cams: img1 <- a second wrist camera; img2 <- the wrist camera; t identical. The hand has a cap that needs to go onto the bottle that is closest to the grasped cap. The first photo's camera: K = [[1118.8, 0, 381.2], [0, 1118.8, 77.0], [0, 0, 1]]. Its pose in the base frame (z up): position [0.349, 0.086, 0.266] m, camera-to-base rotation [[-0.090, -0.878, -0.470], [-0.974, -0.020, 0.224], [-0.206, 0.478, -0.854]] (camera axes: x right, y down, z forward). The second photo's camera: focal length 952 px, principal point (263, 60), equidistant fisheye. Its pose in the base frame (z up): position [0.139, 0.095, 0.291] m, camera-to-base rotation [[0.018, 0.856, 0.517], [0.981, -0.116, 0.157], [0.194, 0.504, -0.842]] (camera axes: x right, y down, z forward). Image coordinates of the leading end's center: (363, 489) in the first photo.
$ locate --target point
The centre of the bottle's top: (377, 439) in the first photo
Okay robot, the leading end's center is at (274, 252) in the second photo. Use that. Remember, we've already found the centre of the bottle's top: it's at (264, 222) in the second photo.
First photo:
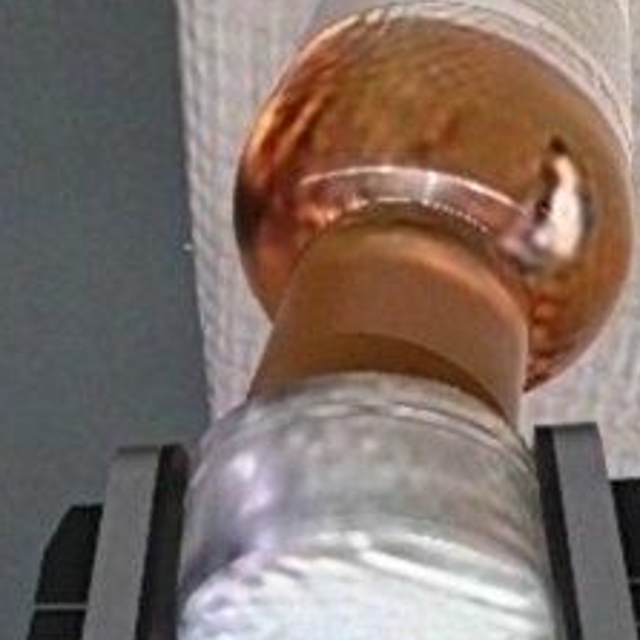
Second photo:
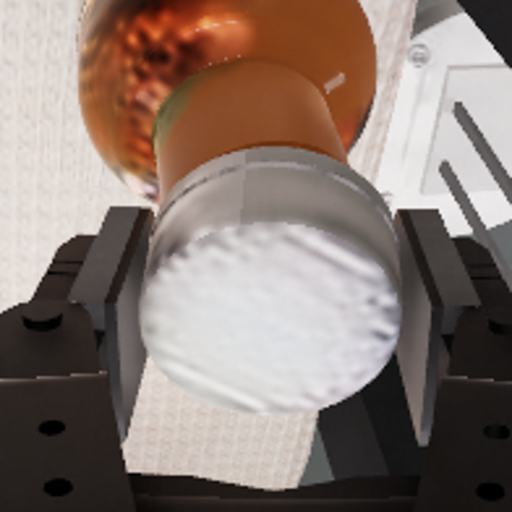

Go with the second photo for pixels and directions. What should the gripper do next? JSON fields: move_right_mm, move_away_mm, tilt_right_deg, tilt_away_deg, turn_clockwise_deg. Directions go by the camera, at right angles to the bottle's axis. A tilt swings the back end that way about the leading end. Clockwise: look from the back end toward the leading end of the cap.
{"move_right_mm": 0.0, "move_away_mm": 0.0, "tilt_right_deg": 10, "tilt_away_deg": 8, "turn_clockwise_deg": 0}
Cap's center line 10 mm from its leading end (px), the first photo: (362, 568)
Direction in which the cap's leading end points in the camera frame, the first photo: [0.00, -0.56, 0.83]
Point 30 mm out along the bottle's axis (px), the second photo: (304, 352)
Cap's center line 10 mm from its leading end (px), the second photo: (274, 290)
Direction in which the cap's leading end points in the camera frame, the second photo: [0.01, -0.43, 0.90]
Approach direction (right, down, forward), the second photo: [-0.19, -0.50, 0.84]
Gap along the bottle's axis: 0.8 cm
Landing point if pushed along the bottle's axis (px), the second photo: (264, 222)
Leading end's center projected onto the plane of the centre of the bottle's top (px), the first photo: (377, 439)
